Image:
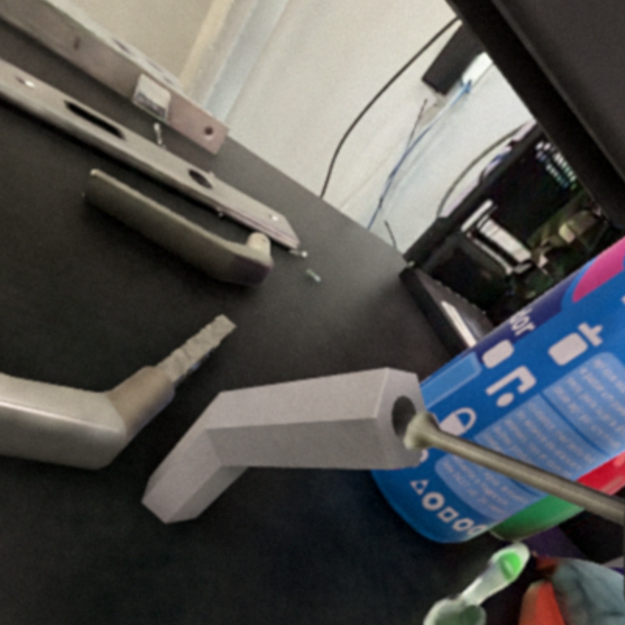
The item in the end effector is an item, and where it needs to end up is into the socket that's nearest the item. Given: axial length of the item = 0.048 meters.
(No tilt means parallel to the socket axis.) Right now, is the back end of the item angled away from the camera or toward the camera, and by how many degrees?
Away from the camera, 3.0 degrees
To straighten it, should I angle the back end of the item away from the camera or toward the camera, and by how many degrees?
Toward the camera, 3.0 degrees
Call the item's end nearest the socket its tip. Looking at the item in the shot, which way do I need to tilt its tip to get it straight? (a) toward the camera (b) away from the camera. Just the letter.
b
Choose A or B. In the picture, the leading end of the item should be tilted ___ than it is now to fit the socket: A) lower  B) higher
A
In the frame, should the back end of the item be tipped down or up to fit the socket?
up
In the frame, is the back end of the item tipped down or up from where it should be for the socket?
down
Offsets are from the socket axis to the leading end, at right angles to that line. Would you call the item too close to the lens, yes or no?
Yes
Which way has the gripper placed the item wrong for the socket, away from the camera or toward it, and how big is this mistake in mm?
Toward the camera, 1.0 mm.
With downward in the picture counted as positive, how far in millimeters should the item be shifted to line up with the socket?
-1.8 mm
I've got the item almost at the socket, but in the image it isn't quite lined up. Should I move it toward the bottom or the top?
top
